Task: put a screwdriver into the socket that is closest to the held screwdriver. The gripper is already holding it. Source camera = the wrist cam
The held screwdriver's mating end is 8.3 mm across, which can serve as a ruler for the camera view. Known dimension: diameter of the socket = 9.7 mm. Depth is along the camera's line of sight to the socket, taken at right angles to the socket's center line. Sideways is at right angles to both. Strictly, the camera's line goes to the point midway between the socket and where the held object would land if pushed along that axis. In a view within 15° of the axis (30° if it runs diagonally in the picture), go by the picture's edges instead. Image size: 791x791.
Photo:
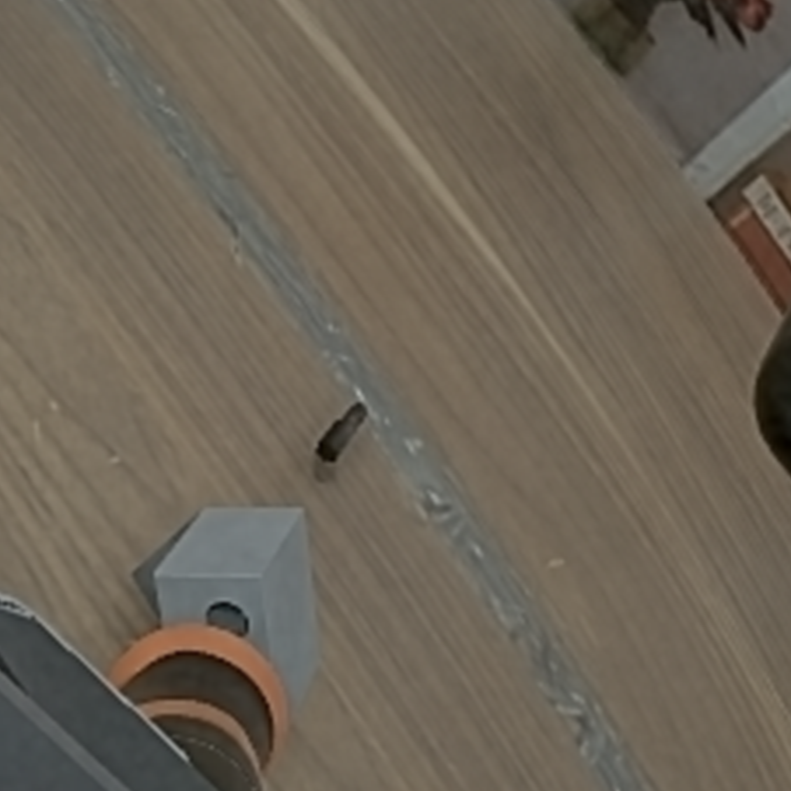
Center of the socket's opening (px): [226, 622]
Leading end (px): [226, 624]
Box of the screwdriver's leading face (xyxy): [206, 605, 245, 643]
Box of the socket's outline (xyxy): [205, 602, 248, 642]
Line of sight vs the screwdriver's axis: 19.0°
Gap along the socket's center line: 1.1 mm
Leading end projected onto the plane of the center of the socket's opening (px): [227, 622]
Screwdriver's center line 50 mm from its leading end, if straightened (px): [143, 756]

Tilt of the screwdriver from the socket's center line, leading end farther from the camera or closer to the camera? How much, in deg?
Farther, 15.7°

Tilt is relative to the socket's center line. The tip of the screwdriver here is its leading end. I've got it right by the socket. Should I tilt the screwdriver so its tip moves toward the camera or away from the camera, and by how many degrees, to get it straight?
Tip toward the camera, 15.7°

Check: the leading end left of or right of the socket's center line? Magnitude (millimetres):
Right, 0.2 mm

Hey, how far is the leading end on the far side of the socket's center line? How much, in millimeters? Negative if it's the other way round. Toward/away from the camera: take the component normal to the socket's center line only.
-0.1

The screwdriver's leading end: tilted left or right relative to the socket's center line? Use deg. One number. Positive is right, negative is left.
-4.0

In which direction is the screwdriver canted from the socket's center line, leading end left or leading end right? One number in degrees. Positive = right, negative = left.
-4.0
